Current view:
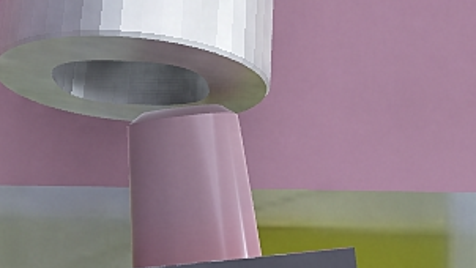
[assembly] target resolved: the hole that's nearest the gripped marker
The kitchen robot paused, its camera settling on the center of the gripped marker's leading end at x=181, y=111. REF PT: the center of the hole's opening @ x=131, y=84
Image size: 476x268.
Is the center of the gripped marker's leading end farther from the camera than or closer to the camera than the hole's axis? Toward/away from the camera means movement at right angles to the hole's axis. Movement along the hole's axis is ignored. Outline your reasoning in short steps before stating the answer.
Leading end at x=181, y=111, hole at x=131, y=84
Gap along the axis ≈ 2.8 mm
Pushed straight in, it lands at x=183, y=92
Its miss has a component of 4.4 px farther from the camera
Scale that way ≈ 2.08 px/mm
Offset = 4.4 / 2.08 = 2.1 mm
Answer: Farther
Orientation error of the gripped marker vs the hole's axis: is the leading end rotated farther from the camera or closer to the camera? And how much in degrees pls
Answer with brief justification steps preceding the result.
If it were straight, the gripped marker would be seen about 74° from end-on
It's seen about 83° from end-on
Its rear end leans 83 - 74 = 9° farther from the camera, so its leading end points closer to the camera
Answer: Closer, 9°
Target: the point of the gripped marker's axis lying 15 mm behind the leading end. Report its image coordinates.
x=192, y=216
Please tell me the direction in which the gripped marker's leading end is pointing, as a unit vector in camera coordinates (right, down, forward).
[-0.11, -0.96, 0.24]
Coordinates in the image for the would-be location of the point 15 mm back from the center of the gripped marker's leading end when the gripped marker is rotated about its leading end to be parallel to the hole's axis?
x=174, y=215
